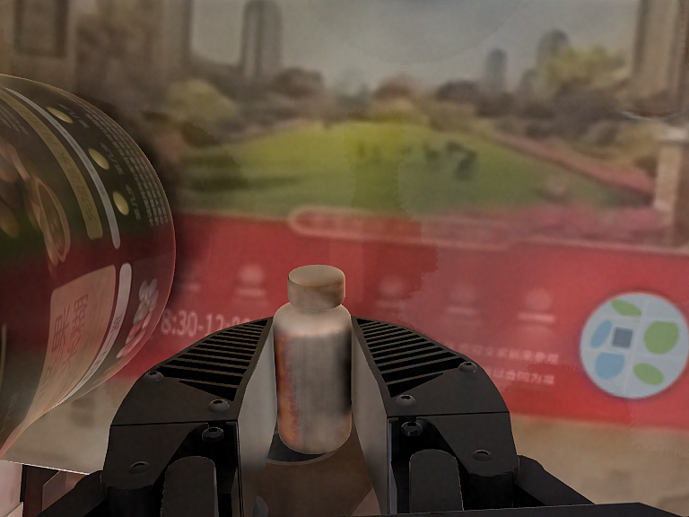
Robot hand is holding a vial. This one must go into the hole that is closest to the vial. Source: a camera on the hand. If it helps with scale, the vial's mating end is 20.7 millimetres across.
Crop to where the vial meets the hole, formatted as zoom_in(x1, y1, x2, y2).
zoom_in(170, 217, 470, 517)
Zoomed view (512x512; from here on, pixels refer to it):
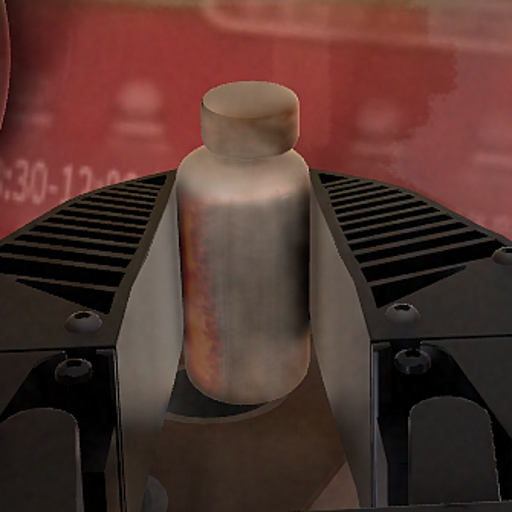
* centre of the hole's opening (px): (213, 389)
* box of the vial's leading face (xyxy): [186, 333, 308, 410]
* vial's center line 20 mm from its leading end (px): (245, 265)
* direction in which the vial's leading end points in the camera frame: [0.00, 0.93, 0.37]
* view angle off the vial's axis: 53°
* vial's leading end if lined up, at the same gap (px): (213, 358)
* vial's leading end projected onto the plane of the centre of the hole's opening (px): (248, 401)

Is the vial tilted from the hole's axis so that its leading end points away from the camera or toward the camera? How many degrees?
away, 14°

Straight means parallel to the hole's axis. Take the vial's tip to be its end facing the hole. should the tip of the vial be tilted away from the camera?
no

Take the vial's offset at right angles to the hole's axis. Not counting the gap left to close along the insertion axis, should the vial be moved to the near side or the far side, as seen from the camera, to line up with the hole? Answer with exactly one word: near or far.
far

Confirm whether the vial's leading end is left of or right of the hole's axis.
right

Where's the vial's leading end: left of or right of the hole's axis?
right
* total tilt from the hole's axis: 14°
